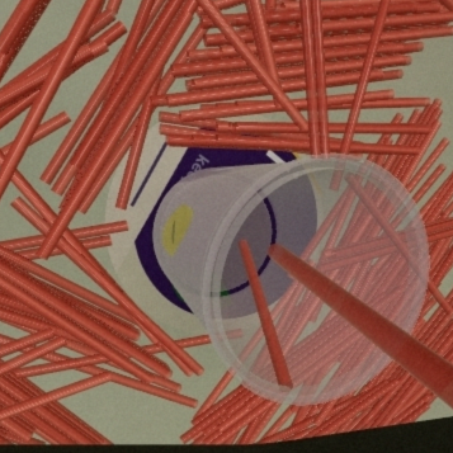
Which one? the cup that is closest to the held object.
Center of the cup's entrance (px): (330, 288)
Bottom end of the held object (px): (275, 251)
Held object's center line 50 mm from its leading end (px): (336, 297)
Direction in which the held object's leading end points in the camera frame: [-0.30, -0.32, 0.90]
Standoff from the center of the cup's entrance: 2.6 mm
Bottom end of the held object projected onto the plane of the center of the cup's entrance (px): (272, 250)
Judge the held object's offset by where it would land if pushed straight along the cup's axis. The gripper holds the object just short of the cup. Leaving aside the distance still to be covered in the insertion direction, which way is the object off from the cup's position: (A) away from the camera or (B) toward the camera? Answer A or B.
B
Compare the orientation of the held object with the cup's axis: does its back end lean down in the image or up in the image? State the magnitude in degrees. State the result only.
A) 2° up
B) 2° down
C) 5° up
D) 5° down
D
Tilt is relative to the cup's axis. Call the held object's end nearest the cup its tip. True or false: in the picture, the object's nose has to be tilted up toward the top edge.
False
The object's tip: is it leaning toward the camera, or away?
away
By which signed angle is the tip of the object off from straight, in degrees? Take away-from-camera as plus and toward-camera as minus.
+6°
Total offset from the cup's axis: 28.0 mm
